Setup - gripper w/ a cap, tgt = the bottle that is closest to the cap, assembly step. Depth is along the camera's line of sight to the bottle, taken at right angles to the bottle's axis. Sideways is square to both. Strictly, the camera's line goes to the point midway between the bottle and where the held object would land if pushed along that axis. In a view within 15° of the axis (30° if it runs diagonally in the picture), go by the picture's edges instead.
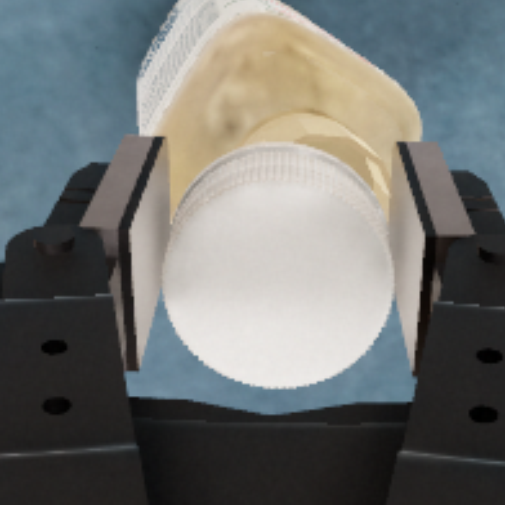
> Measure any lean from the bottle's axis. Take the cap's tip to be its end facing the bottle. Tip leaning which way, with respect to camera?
Away from the camera.

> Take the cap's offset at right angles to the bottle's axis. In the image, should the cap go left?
No

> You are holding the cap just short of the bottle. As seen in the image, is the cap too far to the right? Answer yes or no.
No

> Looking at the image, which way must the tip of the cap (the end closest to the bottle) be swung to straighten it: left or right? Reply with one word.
left

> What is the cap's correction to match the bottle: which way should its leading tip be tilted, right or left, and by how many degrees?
Left, 8 degrees

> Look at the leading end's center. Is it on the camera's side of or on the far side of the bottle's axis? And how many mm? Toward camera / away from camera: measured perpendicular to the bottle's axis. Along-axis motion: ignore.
7 mm to the camera's side
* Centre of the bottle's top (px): (319, 212)
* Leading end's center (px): (279, 247)
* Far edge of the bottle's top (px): (354, 276)
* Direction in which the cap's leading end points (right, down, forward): [-0.05, -0.12, 0.99]
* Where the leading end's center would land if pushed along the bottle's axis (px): (260, 205)
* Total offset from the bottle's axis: 12 mm
